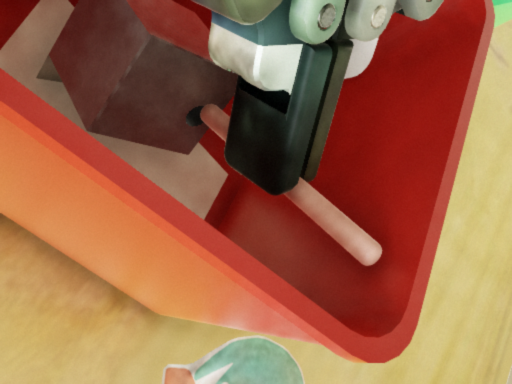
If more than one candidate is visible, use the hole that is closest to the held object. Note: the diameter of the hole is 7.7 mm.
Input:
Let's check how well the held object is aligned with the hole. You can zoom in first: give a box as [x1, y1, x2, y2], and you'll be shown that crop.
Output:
[160, 60, 260, 160]
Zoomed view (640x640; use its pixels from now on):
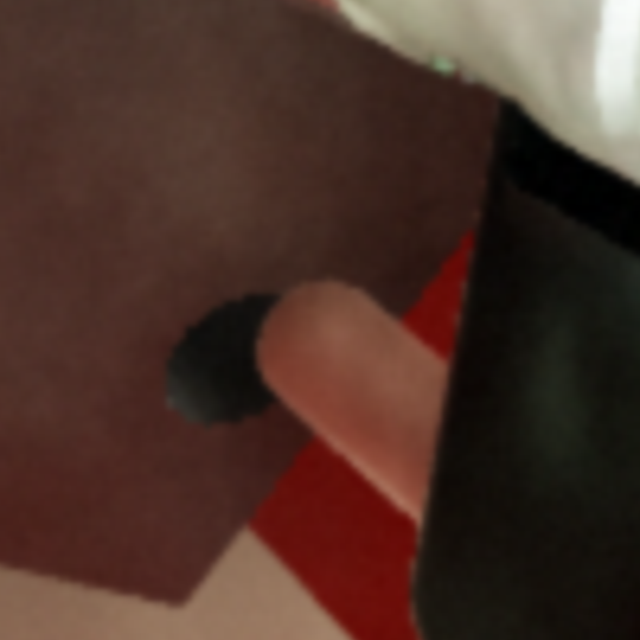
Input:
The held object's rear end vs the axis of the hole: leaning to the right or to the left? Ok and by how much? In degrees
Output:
Right, 11°
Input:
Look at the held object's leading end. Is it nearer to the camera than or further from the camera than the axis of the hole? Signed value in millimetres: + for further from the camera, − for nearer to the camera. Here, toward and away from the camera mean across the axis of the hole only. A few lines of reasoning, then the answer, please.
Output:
Leading end at x=294, y=322, hole at x=241, y=360
Gap along the axis ≈ 2.2 mm
Pushed straight in, it lands at x=272, y=291
Its miss has a component of 39.0 px nearer to the camera
Scale that way ≈ 14.72 px/mm
Offset = 39.0 / 14.72 = 2.6 mm
Final answer: -2.6
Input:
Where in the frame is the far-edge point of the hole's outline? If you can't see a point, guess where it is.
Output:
x=273, y=405
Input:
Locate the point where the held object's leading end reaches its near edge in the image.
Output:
x=269, y=285
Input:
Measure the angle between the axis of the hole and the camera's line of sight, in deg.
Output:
49°
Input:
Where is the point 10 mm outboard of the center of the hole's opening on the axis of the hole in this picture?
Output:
x=338, y=503
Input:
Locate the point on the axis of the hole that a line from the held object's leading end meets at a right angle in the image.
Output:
x=262, y=391
